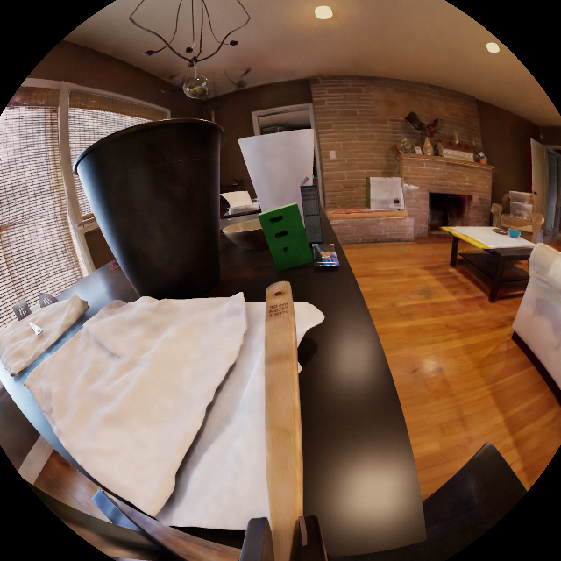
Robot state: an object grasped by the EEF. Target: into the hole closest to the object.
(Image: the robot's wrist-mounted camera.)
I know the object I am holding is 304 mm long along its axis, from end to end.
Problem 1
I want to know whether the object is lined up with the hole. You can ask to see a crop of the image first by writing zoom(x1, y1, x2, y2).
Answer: zoom(190, 220, 350, 380)
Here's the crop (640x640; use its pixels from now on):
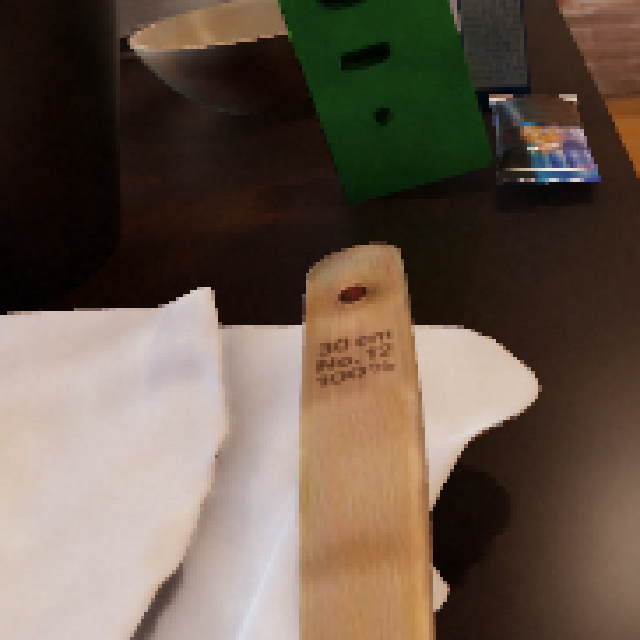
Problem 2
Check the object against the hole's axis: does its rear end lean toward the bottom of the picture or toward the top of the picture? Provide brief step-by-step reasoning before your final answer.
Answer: Leading end at (354, 259)
50 mm back along its center line: (359, 394)
If it were straight, that would be at (354, 380)
The difference has a component of 14.8 px toward the bottom of the picture
At about 4.46 px/mm, that's 14.8 / 4.46 = 3.3 mm
Its rear end leans asin(3.3 / 50) = 4° that way, so its leading end points toward the top of the picture
Answer: Down
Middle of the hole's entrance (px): (364, 58)
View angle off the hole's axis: 13°
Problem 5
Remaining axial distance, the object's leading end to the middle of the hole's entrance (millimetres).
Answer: Unclear when looking along the axis: probably 167 to 208 mm. A side view would help.
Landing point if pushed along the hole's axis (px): (354, 59)
